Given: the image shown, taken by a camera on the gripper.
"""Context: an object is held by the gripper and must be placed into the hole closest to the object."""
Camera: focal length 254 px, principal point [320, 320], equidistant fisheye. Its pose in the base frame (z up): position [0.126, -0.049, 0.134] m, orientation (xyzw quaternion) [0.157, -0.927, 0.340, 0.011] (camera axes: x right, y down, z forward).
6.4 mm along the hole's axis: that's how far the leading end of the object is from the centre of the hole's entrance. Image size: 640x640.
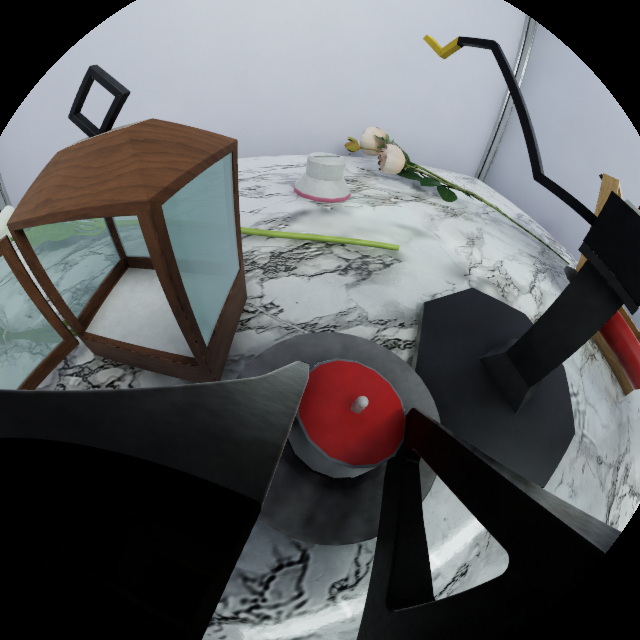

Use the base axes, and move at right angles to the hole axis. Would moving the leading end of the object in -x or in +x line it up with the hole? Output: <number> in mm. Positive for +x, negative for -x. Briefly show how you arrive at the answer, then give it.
Move right ≈ 1.5 mm, along [-0.96, -0.29, 0.00]
Move down in the image ≈ -0.9 mm, along [-0.29, 0.96, 0.00]
x: 1.5 × -0.96 + -0.9 × -0.29 = -1.2 mm
Answer: -1.2
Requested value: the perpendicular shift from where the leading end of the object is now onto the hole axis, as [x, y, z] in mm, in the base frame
[-1.2, -1.3, 0.0]
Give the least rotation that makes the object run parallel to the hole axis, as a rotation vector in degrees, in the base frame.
[-10, 9, 0]
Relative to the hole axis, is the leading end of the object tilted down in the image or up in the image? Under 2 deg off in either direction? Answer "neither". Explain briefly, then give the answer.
Leading end at [338, 425]
20 mm back along its center line: [364, 399]
If it were straight, that would be at [352, 406]
The difference has a component of 7.6 px up in the image
At about 3.24 px/mm, that's 7.6 / 3.24 = 2.3 mm
Its top leans asin(2.3 / 20) = 7° that way, so its leading end points down in the image
Answer: Down
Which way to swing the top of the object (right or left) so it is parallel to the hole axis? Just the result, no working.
Left
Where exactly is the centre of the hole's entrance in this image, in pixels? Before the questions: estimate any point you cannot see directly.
[339, 427]
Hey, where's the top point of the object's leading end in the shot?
[334, 379]
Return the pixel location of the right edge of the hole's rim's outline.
[389, 426]
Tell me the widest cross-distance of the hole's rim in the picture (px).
104 px
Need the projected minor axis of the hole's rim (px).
97 px
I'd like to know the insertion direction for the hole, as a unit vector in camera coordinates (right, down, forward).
[-0.13, 0.63, 0.77]
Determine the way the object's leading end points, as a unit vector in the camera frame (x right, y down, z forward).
[-0.32, 0.69, 0.65]
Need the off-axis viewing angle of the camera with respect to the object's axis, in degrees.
32 deg
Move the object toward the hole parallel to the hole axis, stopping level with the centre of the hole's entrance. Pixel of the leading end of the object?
[335, 429]
